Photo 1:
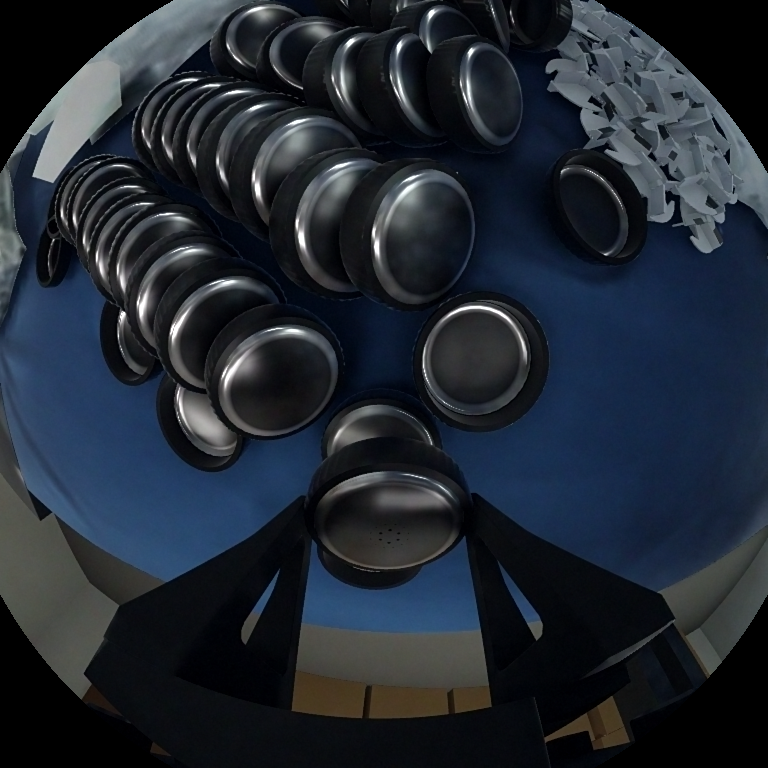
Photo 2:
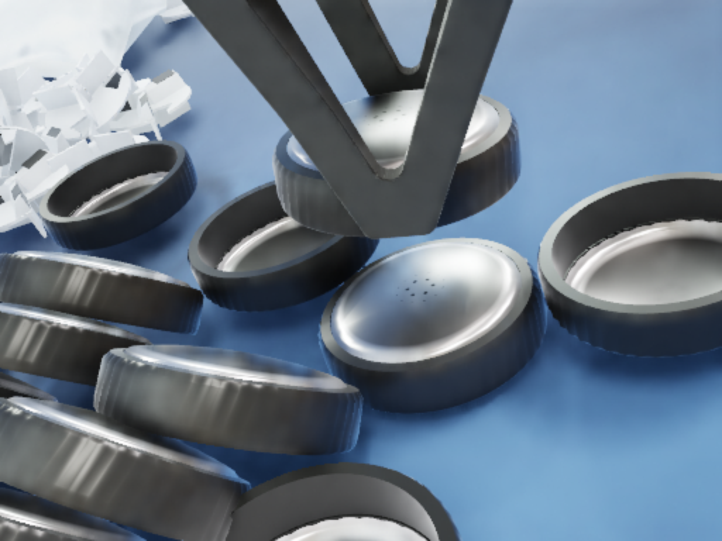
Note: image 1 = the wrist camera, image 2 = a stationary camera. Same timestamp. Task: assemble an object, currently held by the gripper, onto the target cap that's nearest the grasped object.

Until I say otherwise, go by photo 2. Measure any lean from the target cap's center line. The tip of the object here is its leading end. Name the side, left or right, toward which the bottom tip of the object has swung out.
left
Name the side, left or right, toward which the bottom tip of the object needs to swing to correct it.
right
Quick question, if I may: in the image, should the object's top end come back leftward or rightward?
It should come back 8° leftward.
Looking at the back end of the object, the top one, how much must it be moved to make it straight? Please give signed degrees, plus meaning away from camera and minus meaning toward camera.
-2°
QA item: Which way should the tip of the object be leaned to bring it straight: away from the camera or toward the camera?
The tip should be leaned 2° away from the camera.
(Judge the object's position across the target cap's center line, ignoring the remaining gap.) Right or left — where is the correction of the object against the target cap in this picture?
Left
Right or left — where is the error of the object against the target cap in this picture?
Right
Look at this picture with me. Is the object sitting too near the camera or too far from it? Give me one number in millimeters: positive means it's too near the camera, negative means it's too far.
-4.0 mm
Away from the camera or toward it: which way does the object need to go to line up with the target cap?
toward
